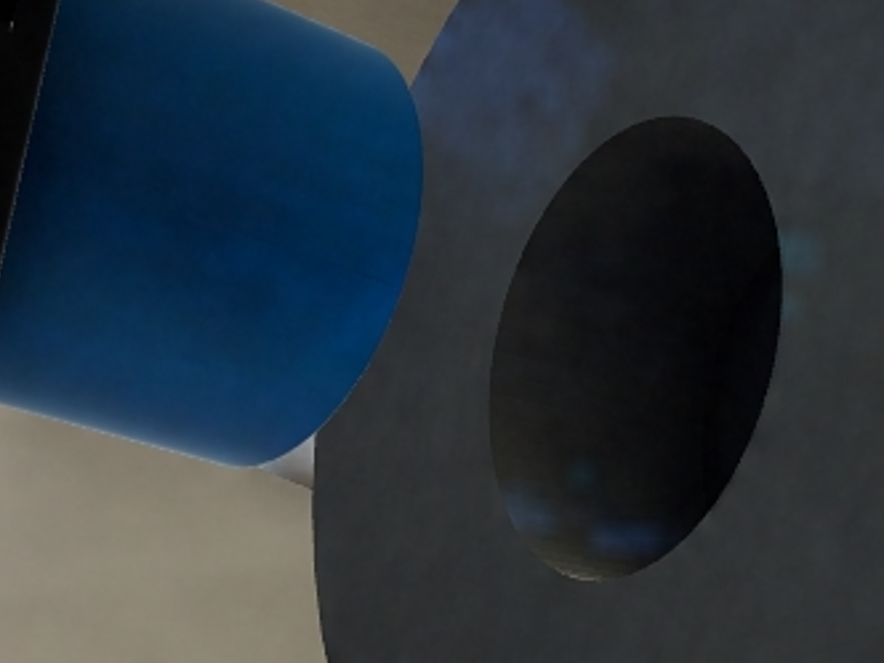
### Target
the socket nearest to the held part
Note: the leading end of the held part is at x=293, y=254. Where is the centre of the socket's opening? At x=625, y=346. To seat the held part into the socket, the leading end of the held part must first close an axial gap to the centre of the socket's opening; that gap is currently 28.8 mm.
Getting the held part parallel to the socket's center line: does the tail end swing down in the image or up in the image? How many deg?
down, 4°

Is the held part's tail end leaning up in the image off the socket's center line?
yes

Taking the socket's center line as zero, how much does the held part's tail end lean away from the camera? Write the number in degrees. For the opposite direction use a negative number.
-1

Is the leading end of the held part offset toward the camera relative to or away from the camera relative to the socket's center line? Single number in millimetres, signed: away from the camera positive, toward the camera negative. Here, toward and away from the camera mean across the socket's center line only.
-1.5

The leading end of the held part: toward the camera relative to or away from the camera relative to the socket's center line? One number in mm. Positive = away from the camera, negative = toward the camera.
-1.5
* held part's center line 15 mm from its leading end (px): x=87, y=182
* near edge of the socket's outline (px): x=769, y=385
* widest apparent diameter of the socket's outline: 473 px
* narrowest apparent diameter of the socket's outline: 275 px
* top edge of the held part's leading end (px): x=361, y=42
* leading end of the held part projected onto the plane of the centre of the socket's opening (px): x=637, y=345
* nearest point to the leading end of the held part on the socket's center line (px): x=282, y=255
